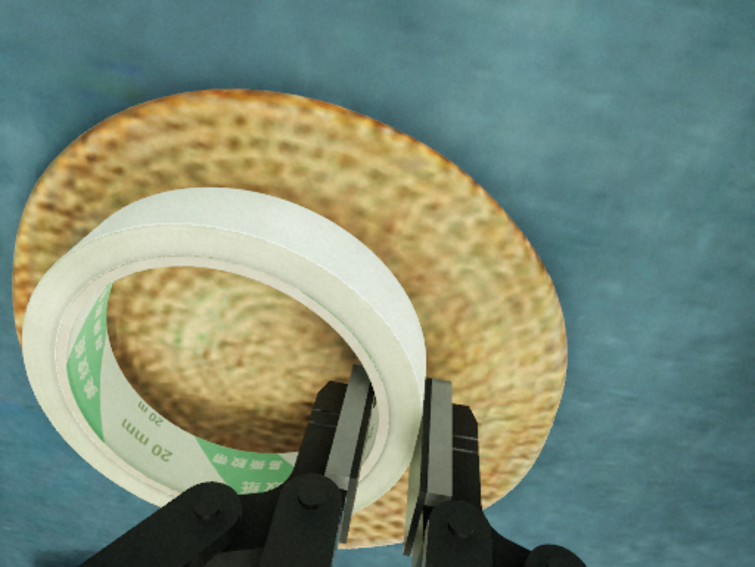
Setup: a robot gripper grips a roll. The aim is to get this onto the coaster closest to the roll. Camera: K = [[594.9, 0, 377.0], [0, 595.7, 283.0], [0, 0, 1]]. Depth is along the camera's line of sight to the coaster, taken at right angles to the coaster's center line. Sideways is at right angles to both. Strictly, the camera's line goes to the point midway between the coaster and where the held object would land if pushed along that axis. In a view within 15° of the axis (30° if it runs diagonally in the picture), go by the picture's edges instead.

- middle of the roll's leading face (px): (244, 353)
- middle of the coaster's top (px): (275, 378)
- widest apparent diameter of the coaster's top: 572 px
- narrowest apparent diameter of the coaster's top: 431 px
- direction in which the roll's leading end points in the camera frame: [0.12, -0.52, 0.84]
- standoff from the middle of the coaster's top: 4.3 mm
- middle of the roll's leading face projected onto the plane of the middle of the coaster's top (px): (249, 343)
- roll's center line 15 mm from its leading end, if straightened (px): (225, 390)

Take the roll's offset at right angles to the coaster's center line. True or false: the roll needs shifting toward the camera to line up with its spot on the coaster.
False

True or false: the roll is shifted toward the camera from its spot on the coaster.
True

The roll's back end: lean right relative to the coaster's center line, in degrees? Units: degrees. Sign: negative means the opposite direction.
+0.9
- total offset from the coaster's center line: 13.4 mm
